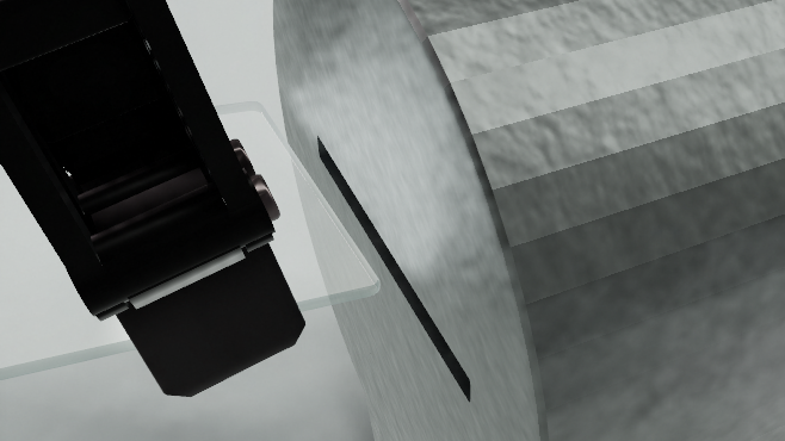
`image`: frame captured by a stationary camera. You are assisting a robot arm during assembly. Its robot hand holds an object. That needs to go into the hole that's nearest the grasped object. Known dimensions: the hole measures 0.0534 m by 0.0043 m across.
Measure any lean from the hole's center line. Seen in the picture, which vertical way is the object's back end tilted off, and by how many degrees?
Up, 5.5°
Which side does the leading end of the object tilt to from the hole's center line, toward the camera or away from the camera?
Away
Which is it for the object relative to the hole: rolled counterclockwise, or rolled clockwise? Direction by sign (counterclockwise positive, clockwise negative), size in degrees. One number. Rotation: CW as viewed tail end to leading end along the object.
3.6
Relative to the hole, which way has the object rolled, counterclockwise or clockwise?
Counterclockwise
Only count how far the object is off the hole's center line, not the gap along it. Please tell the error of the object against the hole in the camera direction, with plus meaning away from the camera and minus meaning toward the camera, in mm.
+17.4 mm
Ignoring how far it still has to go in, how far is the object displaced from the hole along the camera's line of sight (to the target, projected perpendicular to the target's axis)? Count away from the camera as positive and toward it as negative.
+17.4 mm
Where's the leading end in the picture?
[316, 187]
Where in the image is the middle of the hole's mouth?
[386, 256]
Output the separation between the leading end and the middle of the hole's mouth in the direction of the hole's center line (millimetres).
2.5 mm
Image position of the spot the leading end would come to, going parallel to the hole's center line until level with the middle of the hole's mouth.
[333, 182]
